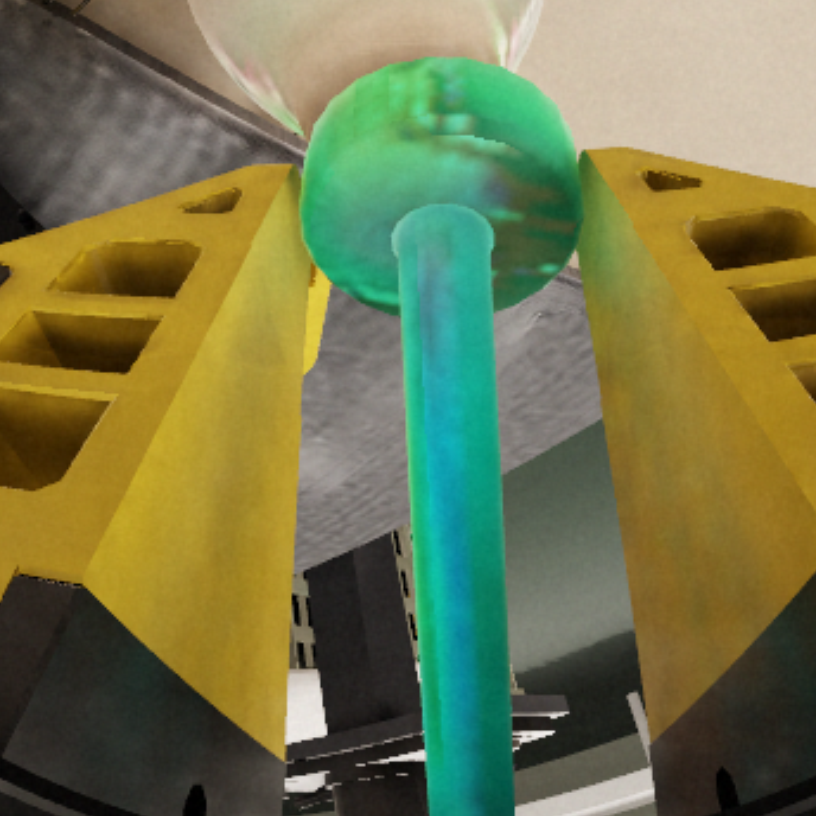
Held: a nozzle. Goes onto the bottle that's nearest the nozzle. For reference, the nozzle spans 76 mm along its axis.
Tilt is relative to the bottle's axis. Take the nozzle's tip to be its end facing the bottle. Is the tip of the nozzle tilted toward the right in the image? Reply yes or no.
yes
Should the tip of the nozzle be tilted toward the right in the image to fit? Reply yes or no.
no
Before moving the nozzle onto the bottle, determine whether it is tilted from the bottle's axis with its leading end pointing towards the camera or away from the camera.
away
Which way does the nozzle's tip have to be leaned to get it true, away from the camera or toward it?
Toward
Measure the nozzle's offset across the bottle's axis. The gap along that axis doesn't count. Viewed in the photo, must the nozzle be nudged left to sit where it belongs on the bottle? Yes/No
Yes
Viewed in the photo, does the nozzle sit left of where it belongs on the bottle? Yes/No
No
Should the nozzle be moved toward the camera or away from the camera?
toward the camera
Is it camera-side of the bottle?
No.
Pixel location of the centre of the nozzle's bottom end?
(440,165)
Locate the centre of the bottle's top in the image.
(407,130)
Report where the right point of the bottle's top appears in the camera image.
(505,104)
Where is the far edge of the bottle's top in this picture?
(425,197)
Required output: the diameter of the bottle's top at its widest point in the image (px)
200
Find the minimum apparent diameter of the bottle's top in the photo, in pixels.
148
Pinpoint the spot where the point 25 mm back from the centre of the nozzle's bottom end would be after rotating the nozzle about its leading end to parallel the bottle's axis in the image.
(487,332)
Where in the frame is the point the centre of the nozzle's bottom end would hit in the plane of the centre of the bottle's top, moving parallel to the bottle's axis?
(433,138)
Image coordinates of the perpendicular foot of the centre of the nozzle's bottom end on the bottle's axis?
(414,157)
